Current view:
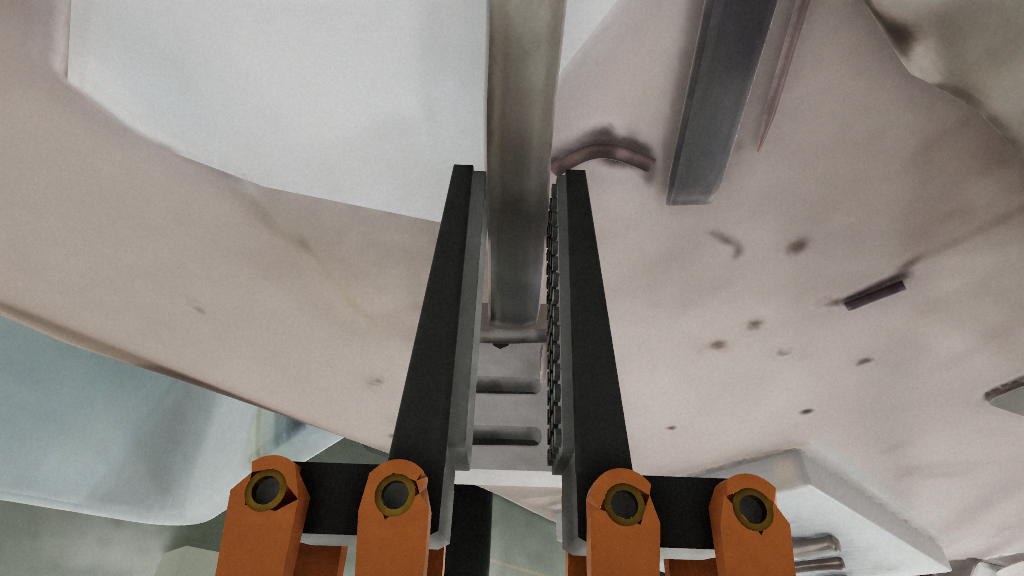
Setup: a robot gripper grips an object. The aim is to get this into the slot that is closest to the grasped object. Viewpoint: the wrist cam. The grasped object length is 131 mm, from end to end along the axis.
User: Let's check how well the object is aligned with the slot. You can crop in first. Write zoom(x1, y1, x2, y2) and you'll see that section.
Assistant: zoom(360, 150, 660, 450)
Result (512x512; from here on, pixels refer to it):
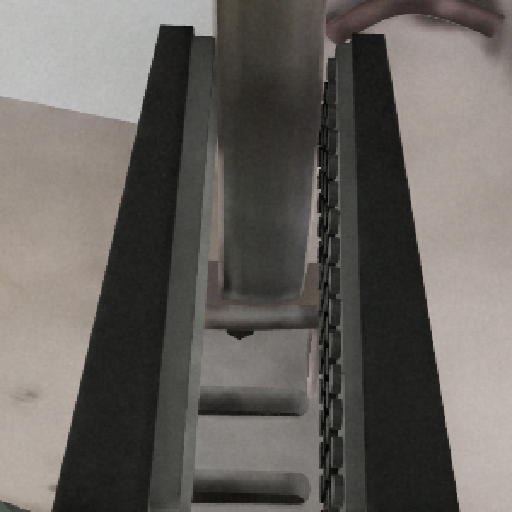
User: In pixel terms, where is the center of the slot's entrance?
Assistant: [236, 401]
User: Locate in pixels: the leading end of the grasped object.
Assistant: [250, 394]
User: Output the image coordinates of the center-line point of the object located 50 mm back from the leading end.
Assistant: [256, 212]
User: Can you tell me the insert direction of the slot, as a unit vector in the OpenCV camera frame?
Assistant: [-0.02, 0.63, 0.77]
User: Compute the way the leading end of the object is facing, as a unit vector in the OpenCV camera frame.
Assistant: [-0.03, 0.72, 0.69]
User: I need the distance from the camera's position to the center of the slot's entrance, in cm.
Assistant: 18.4 cm
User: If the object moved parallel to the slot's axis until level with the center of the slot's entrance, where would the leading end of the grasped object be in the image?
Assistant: [250, 401]
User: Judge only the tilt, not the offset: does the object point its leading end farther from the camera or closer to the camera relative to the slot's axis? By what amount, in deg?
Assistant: Closer, 7°
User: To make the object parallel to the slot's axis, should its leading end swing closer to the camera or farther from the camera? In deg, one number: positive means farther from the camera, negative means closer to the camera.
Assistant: 7
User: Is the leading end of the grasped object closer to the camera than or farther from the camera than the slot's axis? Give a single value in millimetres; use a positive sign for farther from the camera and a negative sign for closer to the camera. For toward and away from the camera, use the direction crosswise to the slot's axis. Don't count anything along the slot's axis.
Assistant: 0.1
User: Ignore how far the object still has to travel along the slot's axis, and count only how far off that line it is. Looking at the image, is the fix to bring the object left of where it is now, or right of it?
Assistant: The fix is to bring it left.
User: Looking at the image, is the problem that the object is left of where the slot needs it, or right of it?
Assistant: It's right of it.
